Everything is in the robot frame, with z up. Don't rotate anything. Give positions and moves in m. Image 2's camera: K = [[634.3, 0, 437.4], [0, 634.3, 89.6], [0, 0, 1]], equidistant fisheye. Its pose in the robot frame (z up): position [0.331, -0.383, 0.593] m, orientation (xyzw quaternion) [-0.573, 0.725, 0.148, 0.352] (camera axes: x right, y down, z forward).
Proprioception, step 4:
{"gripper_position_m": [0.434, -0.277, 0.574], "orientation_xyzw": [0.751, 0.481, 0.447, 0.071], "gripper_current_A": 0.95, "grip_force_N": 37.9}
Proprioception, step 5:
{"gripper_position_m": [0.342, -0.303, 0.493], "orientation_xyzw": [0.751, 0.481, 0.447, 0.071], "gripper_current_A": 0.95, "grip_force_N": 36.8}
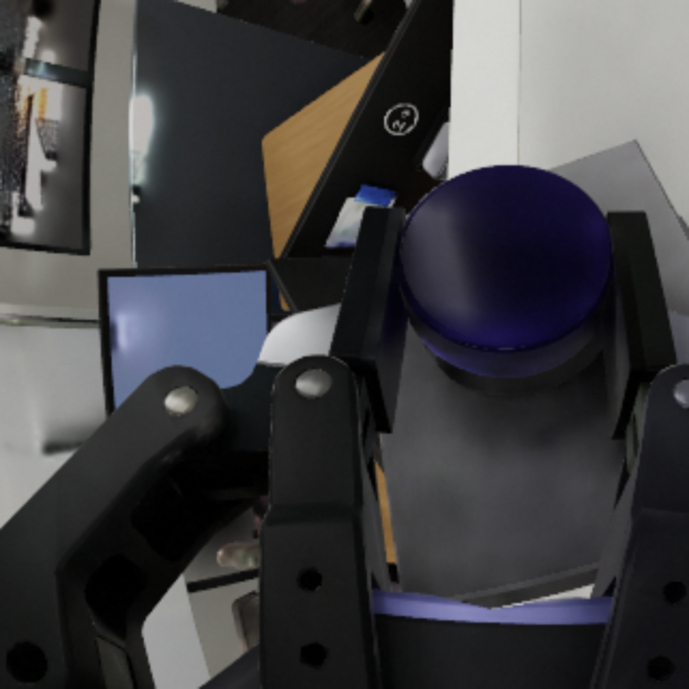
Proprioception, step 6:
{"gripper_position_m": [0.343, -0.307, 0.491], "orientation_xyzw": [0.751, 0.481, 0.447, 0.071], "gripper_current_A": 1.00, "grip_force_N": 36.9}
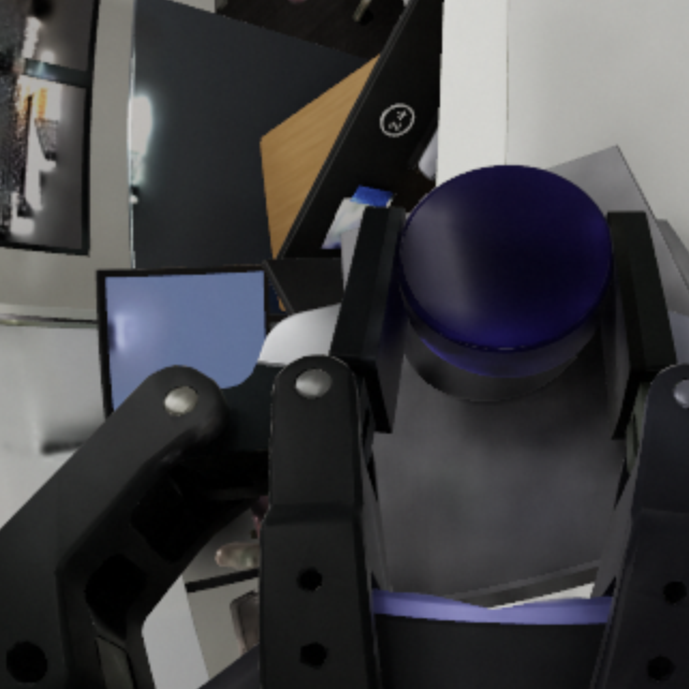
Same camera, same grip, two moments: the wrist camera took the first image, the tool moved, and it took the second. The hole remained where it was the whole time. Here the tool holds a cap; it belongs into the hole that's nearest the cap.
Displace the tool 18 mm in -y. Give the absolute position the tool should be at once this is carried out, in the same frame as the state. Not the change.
[0.343, -0.325, 0.491]
